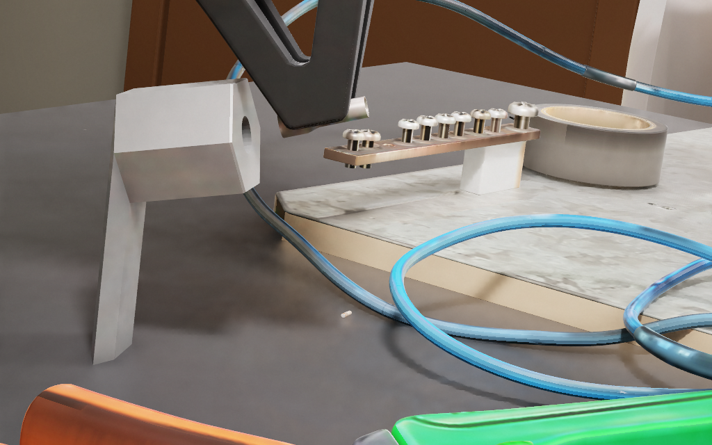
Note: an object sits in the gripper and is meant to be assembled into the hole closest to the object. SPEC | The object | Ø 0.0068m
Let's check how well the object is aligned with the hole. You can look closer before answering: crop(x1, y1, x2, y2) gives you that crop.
crop(220, 20, 400, 200)
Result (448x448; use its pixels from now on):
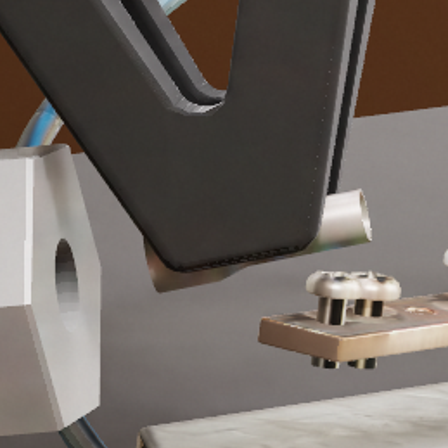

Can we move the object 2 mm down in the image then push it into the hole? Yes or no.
No. Tilt the object's rear end 6° down in the image and 3° closer to the camera, pivoting on its leading end. Then make that move, and slide it straight in.

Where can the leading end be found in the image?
(152, 257)

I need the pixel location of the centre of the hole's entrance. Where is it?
(67, 285)

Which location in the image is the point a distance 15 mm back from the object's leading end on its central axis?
(306, 227)

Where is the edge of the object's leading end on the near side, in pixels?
(145, 257)

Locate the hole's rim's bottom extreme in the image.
(71, 332)

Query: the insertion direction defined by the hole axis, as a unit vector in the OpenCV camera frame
[-0.98, 0.08, 0.19]

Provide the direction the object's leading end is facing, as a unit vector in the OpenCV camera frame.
[-0.97, 0.18, 0.15]

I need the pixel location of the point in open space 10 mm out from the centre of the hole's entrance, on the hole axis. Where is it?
(169, 275)

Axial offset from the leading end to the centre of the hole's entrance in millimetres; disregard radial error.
9 mm

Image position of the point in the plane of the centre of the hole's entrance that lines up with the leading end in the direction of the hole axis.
(64, 265)

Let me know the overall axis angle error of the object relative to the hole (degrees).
7
